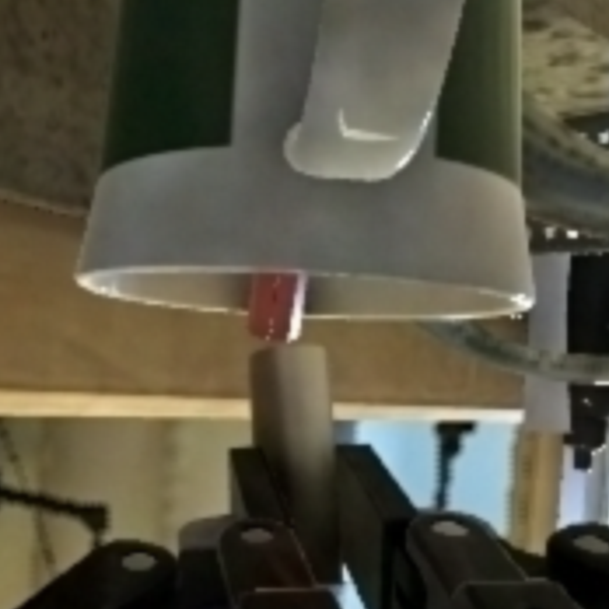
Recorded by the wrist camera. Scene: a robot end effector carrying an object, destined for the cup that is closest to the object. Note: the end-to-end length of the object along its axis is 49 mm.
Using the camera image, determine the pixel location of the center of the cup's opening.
(291, 297)

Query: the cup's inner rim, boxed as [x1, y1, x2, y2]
[88, 270, 517, 316]

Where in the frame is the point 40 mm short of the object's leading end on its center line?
(301, 542)

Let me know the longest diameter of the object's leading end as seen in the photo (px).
81 px

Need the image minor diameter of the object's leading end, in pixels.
16 px

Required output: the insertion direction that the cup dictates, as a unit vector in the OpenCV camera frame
[0.07, -1.00, -0.02]

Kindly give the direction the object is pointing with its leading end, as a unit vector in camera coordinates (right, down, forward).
[-0.04, -0.98, 0.17]

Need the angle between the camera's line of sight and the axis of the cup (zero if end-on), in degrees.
84.4°

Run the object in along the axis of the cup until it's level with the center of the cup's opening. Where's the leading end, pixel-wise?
(290, 297)

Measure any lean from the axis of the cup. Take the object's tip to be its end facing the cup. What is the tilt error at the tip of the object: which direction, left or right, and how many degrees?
Left, 7.9°

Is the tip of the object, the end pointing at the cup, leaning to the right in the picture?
No

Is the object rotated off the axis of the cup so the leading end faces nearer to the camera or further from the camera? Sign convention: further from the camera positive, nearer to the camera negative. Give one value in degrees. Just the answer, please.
10.0

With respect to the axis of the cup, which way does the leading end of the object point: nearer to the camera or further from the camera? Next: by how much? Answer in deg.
further, 10.0°
